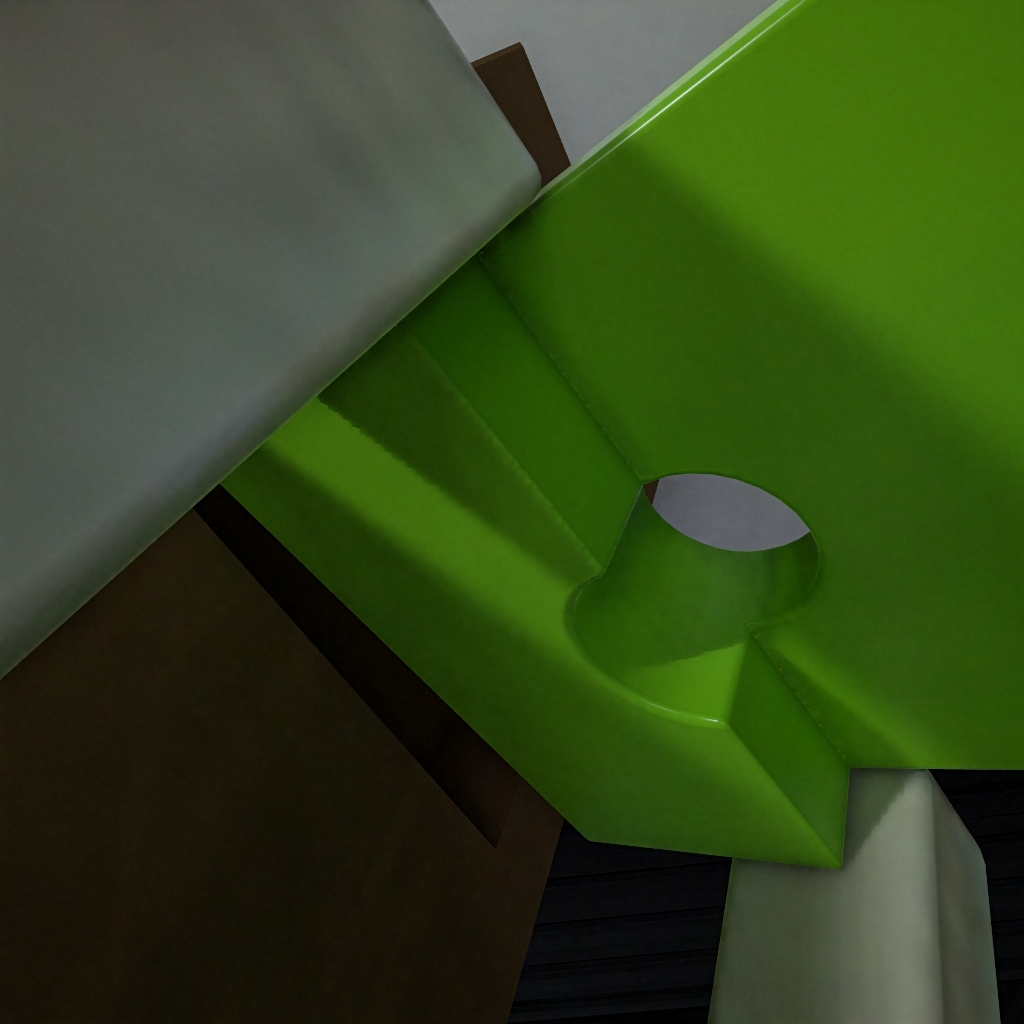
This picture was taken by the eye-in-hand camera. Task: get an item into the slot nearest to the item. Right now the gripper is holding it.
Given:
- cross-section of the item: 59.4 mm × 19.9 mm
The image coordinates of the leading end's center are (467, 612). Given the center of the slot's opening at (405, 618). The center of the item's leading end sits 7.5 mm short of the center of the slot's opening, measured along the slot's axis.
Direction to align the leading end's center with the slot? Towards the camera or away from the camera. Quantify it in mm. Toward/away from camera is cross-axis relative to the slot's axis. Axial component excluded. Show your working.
Leading end at (467, 612), slot at (405, 618)
Gap along the axis ≈ 7.5 mm
Pushed straight in, it lands at (416, 617)
Its miss has a component of 11.3 px away from the camera
Scale that way ≈ 5.78 px/mm
Offset = 11.3 / 5.78 = 2.0 mm
Answer: 2.0 mm towards
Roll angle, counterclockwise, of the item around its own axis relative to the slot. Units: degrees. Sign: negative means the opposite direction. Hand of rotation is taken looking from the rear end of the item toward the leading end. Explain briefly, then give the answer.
Across its leading end, its midline runs from (274, 406) to (613, 767)
Matched to the slot, that would run from (274, 406) to (613, 767)
So it's rolled about 0°
Answer: 0
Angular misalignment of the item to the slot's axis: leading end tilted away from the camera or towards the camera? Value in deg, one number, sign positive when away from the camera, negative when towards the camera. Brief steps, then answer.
If it were straight, the item would be seen about 53° from end-on
It's seen about 41° from end-on
Its rear end leans 53 - 41 = 12° towards the camera, so its leading end points away from the camera
Answer: 12
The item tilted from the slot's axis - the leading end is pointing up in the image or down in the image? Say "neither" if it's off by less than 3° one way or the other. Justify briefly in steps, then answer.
Leading end at (467, 612)
50 mm back along its center line: (999, 492)
If it were straight, that would be at (1021, 553)
The difference has a component of 57.7 px up in the image
At about 15.2 px/mm, that's 57.7 / 15.2 = 3.8 mm
Its rear end leans asin(3.8 / 50) = 4° that way, so its leading end points down in the image
Answer: down
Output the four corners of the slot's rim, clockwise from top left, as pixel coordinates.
(151, 461), (297, 341), (545, 704), (495, 849)
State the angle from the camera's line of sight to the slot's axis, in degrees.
48
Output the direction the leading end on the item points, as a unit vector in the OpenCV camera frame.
[-0.69, 0.25, 0.68]
